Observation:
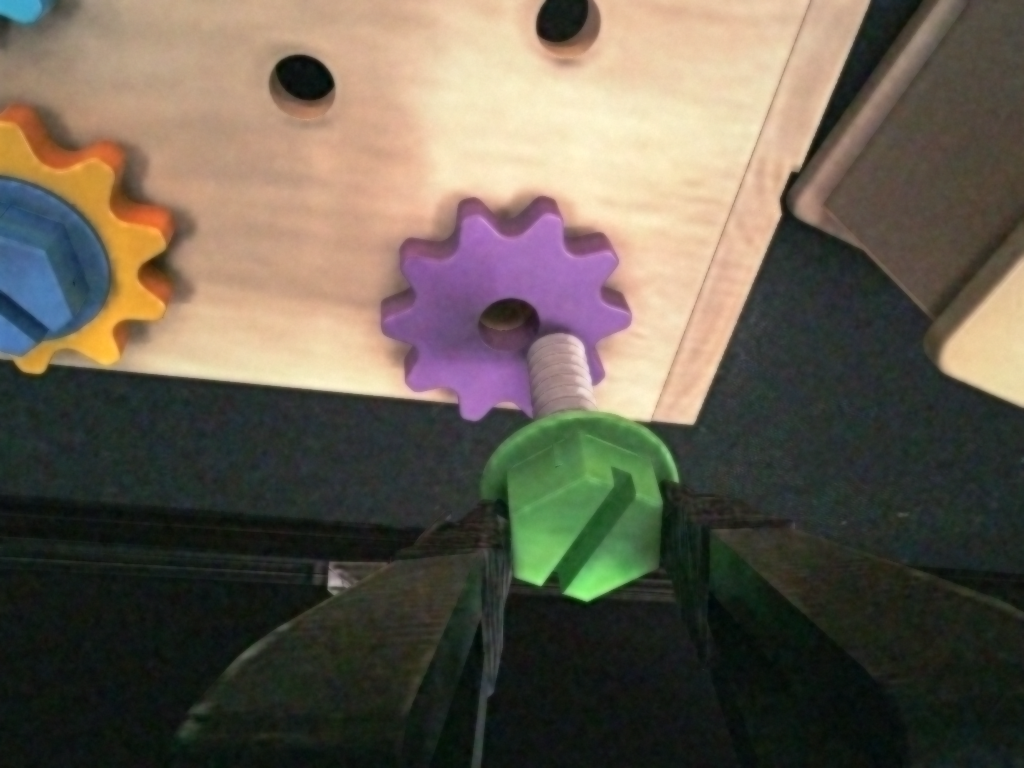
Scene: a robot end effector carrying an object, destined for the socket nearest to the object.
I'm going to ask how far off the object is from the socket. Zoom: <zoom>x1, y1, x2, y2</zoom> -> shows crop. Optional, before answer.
<zoom>440, 260, 690, 510</zoom>
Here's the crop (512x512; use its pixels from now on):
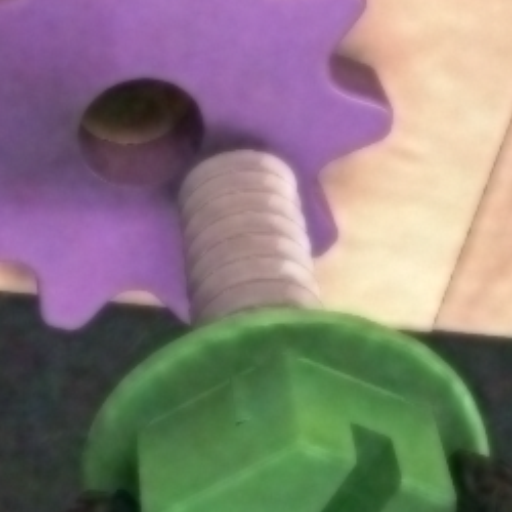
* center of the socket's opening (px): (141, 134)
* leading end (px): (242, 187)
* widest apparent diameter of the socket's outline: 126 px
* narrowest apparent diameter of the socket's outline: 106 px
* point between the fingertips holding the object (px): (290, 507)
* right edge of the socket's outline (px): (202, 117)
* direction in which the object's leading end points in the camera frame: [-0.04, -0.55, 0.84]
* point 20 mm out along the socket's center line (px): (166, 244)
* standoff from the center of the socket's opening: 2.4 mm
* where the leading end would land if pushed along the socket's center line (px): (239, 175)
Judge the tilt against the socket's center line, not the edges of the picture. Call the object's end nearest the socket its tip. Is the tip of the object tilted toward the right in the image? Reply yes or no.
yes
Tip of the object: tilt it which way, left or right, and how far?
4° to the left
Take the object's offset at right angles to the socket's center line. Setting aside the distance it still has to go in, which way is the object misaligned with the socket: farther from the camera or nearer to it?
Farther
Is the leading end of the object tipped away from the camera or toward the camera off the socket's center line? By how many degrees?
4° away
